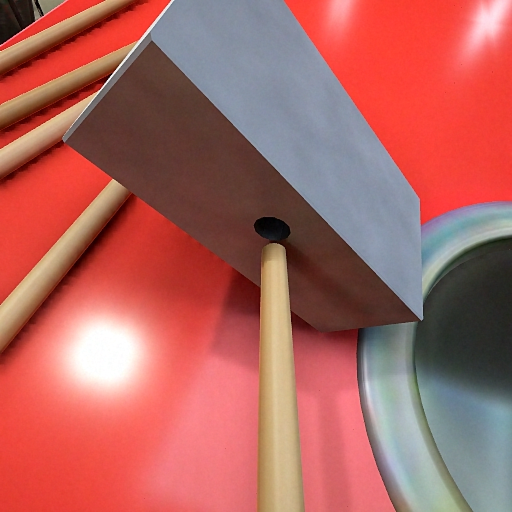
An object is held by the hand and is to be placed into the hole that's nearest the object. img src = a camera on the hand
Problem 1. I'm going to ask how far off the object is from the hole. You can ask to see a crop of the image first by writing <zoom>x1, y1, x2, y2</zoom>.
<zoom>80, 110, 390, 420</zoom>
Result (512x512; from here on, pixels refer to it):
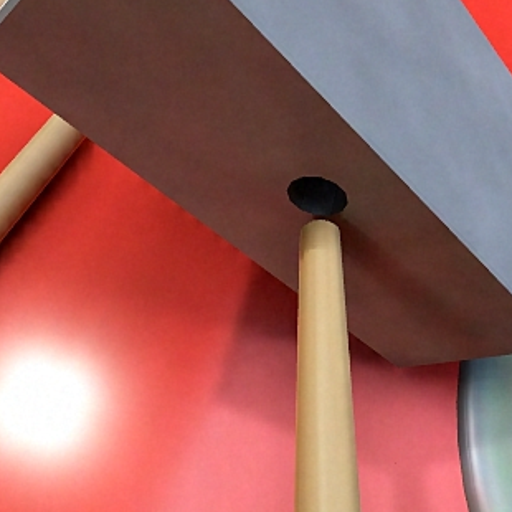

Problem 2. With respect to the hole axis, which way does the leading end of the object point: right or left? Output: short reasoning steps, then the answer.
Leading end at (319, 228)
20 mm back along its center line: (324, 412)
If it were straight, that would be at (276, 409)
The difference has a component of 47.8 px right
At about 11.36 px/mm, that's 47.8 / 11.36 = 4.2 mm
Its rear end leans asin(4.2 / 20) = 12° that way, so its leading end points left
Answer: left

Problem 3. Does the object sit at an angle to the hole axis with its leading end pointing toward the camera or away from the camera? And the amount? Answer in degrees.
away, 3°

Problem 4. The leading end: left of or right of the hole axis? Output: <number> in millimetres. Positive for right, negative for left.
1.1

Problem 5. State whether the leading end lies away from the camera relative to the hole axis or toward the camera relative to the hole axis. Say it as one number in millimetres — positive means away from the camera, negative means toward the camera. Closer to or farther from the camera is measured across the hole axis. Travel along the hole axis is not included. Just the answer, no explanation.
2.8

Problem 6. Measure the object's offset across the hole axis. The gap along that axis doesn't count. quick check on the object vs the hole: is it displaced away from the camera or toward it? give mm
away from the camera, 2.8 mm

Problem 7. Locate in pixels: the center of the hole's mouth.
(317, 196)

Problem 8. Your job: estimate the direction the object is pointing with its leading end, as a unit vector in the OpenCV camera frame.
[0.01, -0.82, 0.57]

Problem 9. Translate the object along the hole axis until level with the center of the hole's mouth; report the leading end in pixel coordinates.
(323, 214)
